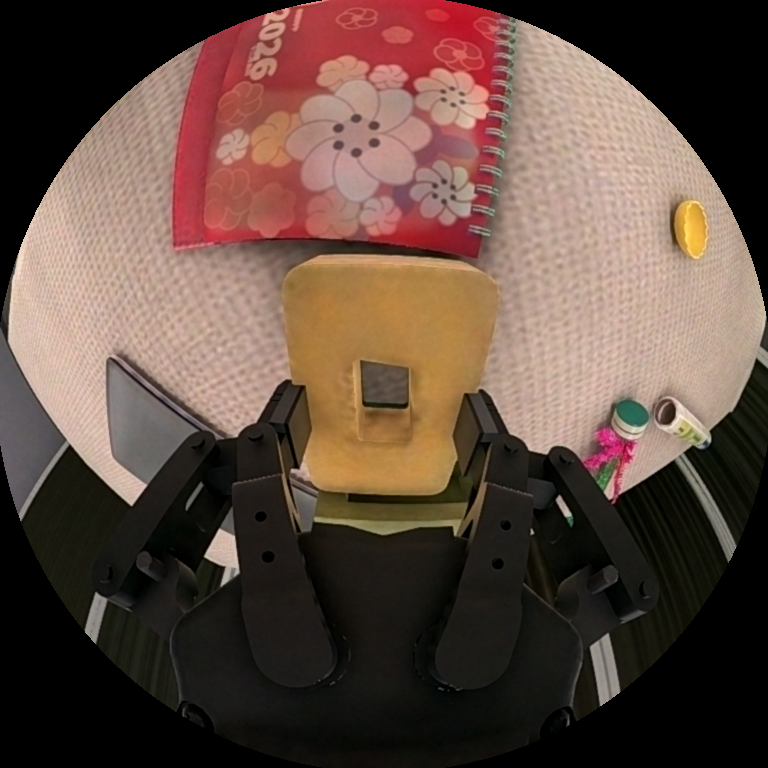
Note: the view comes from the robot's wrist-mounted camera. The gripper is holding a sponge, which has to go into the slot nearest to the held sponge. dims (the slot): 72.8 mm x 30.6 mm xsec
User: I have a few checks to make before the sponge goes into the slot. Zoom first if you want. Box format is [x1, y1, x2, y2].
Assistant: [170, 230, 530, 590]
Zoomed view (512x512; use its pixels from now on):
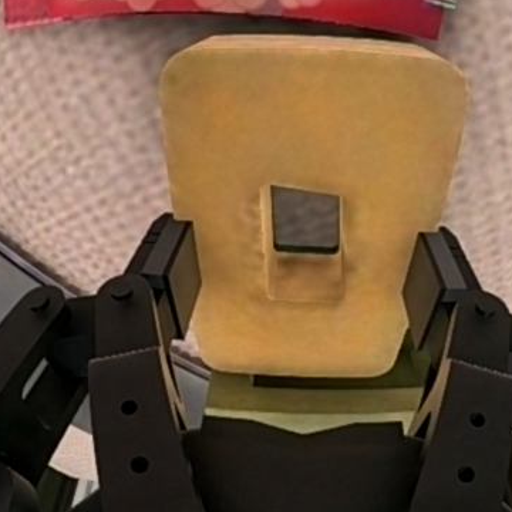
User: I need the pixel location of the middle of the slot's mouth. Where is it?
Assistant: (344, 357)
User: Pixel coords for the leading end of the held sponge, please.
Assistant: (297, 348)
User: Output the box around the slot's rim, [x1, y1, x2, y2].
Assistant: [248, 324, 438, 386]
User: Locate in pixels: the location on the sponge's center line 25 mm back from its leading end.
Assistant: (299, 305)
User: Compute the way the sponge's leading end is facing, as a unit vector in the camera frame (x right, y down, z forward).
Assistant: [-0.05, 0.83, 0.55]
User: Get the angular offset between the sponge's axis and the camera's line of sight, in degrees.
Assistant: 37
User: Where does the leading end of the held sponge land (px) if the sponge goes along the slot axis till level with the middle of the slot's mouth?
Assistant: (297, 349)
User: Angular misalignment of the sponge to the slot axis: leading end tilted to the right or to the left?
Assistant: right
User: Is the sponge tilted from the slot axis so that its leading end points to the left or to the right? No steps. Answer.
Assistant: right
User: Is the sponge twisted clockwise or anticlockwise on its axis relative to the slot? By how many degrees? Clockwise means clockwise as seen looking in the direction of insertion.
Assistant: 1 degree clockwise
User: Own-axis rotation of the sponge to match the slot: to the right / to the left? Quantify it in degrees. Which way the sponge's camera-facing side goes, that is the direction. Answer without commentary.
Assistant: 1 degree right
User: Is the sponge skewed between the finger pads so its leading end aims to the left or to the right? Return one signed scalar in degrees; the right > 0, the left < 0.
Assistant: 0
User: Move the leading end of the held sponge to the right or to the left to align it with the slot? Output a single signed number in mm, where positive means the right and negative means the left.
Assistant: 19.0
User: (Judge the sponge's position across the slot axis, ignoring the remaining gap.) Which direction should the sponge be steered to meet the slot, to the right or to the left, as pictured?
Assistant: It should be steered to the right.
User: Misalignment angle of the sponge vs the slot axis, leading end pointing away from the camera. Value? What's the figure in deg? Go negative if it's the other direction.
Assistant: 0
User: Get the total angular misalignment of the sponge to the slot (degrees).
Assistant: 2
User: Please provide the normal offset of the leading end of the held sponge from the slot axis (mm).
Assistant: 19.0
